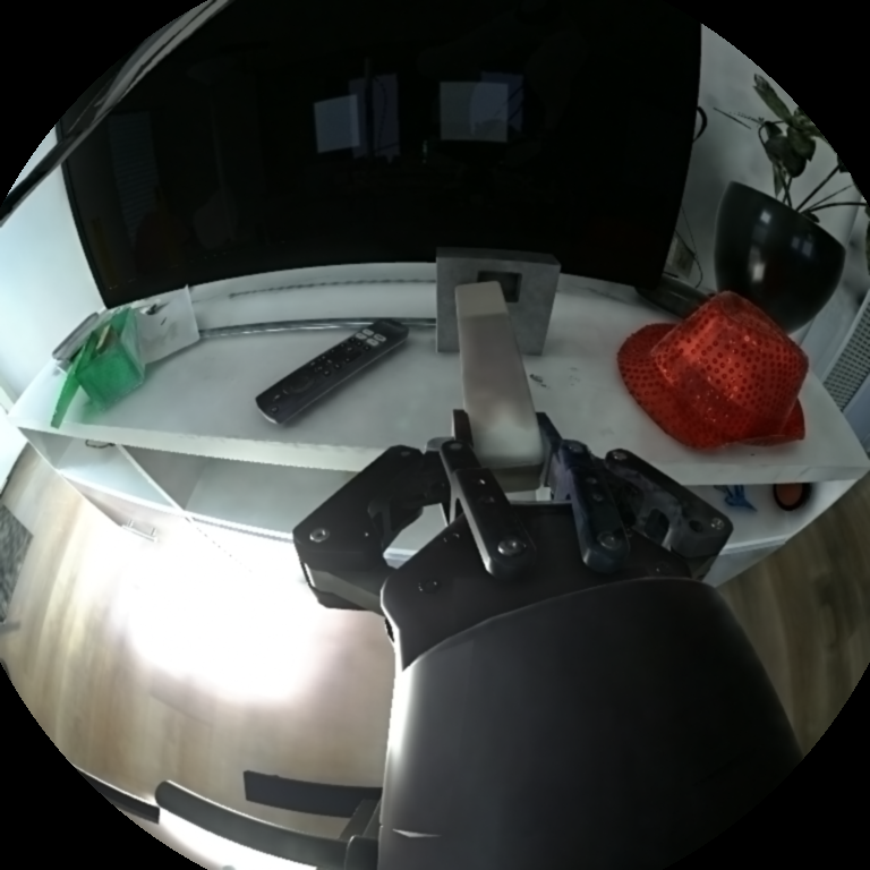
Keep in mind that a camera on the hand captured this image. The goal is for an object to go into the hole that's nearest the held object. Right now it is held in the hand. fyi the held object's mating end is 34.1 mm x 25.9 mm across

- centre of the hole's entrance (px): [498, 286]
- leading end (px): [478, 296]
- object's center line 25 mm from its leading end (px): [481, 313]
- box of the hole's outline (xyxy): [475, 270, 522, 303]
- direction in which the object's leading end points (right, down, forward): [0.02, -0.80, 0.60]
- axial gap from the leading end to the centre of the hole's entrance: 16.4 mm
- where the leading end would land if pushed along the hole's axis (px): [477, 287]
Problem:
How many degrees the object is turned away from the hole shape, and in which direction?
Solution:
10° counterclockwise
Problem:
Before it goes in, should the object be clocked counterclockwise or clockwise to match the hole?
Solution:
clockwise
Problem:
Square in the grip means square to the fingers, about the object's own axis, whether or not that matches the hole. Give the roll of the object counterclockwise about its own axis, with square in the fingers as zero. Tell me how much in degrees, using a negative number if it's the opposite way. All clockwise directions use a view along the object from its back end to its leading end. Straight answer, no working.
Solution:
11
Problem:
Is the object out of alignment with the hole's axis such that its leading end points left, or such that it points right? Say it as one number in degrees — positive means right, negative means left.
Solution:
1
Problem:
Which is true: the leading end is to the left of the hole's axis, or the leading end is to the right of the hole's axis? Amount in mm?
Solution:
17.6 mm left
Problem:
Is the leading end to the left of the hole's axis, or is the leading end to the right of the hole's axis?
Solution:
left
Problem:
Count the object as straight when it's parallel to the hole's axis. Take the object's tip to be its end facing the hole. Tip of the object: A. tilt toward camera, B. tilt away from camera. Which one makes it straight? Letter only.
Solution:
B
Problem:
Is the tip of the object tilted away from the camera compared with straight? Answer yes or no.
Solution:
no
